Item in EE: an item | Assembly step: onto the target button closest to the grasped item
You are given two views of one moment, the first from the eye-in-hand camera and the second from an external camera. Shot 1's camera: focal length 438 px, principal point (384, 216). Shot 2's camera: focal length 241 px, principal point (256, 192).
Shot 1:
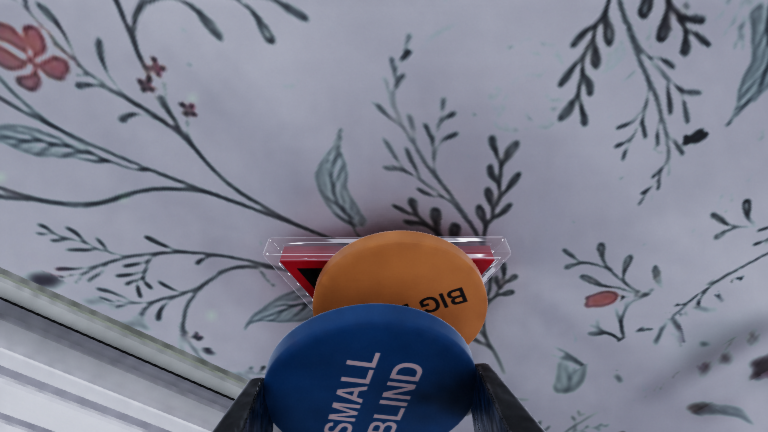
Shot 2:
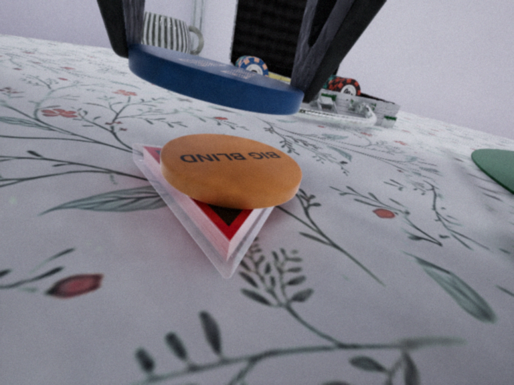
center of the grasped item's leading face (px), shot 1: (371, 377)
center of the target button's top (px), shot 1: (400, 313)
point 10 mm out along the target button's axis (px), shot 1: (401, 341)
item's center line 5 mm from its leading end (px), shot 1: (372, 396)
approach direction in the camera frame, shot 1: [0.00, -0.53, 0.85]
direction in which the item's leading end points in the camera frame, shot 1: [-0.06, -0.53, 0.84]
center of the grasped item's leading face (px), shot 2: (220, 88)
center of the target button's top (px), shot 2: (234, 156)
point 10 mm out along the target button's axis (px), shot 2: (239, 128)
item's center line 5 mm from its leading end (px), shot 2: (223, 71)
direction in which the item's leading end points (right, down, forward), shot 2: [-0.25, 0.84, 0.48]
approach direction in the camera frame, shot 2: [-0.19, 0.85, 0.49]
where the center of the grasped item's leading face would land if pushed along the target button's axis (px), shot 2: (213, 154)
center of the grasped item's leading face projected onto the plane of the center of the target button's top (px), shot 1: (372, 314)
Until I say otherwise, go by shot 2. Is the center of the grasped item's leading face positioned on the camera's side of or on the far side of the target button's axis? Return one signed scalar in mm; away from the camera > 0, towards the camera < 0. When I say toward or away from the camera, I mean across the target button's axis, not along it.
-0.9
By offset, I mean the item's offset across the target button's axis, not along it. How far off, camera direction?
0.9 mm too close to the camera.
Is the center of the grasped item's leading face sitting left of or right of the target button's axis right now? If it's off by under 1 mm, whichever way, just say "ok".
left
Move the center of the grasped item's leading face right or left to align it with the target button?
right
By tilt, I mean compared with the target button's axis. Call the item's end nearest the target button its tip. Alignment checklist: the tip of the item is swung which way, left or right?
left
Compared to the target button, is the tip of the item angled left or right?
Left.
